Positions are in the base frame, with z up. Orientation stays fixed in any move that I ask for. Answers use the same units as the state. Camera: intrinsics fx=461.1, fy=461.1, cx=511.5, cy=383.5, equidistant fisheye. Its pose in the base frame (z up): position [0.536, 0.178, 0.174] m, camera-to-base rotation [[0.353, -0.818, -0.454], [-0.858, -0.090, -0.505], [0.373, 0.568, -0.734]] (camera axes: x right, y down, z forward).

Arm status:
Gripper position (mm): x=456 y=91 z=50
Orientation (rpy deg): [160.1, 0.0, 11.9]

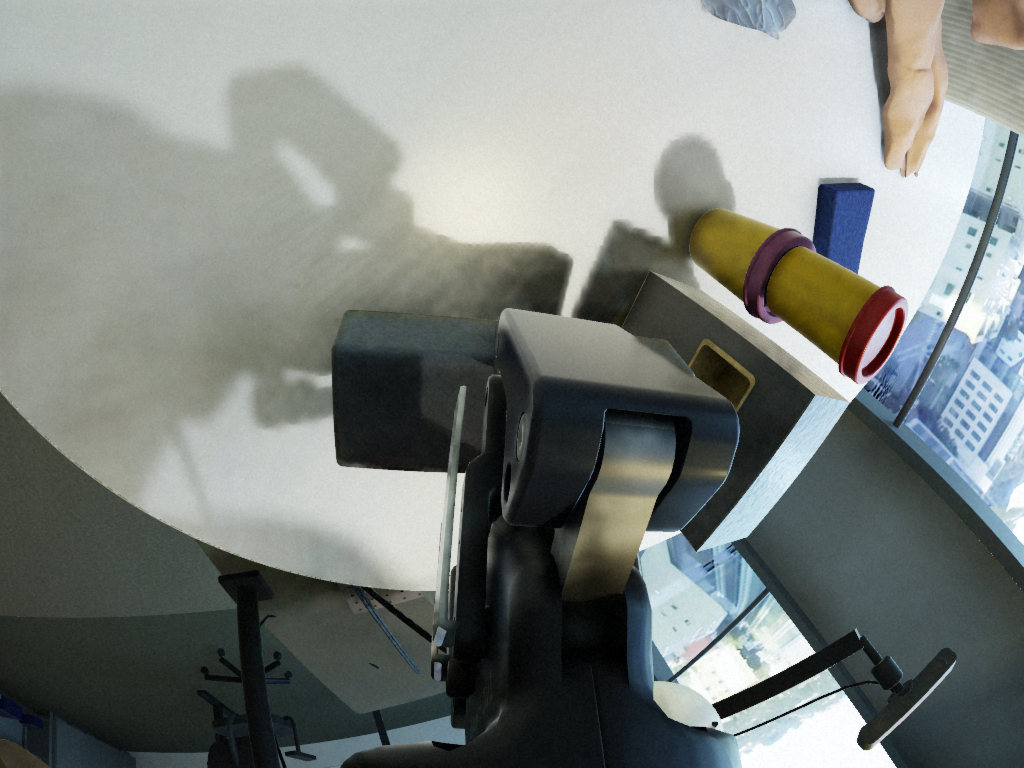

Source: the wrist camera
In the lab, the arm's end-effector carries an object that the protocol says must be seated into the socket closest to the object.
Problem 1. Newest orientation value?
[160.1, 0.0, 11.9]
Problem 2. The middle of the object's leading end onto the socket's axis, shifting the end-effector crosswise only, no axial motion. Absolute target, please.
x=455 y=91 z=50
